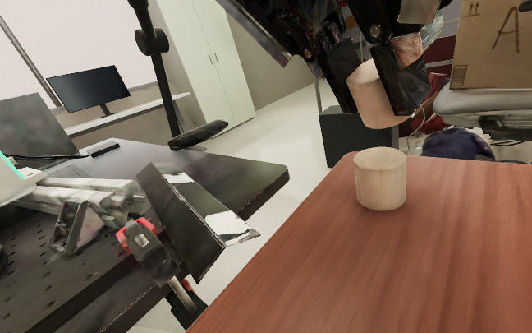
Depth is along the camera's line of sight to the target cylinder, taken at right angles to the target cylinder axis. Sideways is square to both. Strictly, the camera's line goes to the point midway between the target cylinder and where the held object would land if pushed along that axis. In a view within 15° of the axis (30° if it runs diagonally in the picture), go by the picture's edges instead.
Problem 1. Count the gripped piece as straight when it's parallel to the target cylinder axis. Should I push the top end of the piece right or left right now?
Right
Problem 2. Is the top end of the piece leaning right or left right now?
Left
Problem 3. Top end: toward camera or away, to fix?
away
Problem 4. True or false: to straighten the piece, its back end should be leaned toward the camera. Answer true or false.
false
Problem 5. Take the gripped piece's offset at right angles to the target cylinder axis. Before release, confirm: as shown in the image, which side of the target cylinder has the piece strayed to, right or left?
Right
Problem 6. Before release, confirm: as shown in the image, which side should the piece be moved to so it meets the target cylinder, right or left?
Left
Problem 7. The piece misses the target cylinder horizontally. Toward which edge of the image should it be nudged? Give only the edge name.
left
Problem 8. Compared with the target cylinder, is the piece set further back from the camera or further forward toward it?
Further back
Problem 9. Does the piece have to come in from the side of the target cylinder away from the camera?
Yes
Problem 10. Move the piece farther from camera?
No
